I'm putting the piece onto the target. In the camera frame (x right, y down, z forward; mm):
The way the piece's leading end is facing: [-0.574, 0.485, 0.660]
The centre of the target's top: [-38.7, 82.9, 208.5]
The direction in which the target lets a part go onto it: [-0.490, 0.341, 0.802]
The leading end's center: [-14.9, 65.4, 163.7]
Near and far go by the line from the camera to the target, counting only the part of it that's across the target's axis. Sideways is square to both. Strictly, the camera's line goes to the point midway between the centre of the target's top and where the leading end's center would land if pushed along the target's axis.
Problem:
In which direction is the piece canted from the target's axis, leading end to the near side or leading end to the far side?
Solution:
Near side
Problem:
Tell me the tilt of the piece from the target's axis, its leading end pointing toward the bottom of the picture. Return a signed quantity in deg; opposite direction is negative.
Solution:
10
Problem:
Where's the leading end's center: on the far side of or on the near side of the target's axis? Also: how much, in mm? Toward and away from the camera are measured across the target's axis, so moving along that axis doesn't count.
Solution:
3 mm to the near side
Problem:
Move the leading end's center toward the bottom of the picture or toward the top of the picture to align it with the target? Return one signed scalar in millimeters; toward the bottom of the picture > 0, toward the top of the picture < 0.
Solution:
-1
